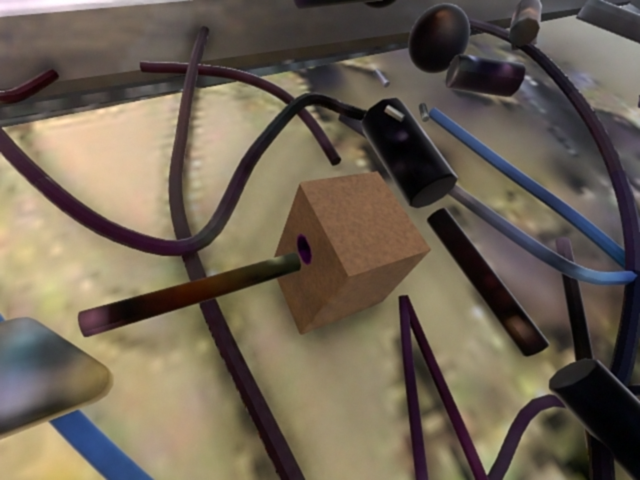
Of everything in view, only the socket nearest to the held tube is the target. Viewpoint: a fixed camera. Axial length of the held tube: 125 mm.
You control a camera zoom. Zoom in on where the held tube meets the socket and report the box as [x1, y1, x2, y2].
[170, 160, 350, 340]
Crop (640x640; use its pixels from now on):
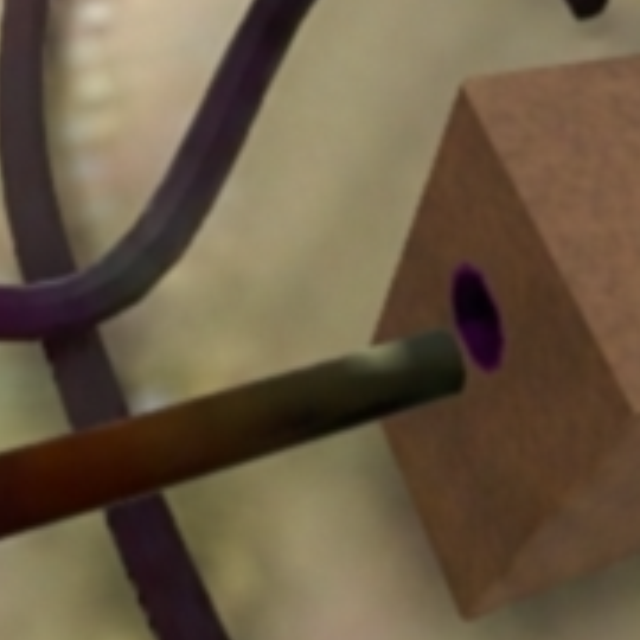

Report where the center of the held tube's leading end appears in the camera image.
(451, 360)

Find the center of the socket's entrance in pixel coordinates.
(476, 318)

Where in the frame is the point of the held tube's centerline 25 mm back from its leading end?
(93, 457)

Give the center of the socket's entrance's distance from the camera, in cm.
8.6 cm

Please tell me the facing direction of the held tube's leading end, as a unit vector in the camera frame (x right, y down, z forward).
[0.86, -0.21, 0.47]

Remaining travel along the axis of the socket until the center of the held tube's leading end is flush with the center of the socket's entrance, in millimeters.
5.4 mm

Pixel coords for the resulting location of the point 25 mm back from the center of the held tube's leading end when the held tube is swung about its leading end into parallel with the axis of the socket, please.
(94, 458)

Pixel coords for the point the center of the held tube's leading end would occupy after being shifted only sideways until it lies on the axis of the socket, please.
(415, 333)

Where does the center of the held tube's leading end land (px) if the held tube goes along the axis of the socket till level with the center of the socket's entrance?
(515, 343)

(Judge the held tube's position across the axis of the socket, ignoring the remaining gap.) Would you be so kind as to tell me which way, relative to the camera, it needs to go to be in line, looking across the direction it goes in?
Away from the camera

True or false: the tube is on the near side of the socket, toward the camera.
True

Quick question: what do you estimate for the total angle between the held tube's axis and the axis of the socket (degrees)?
0°
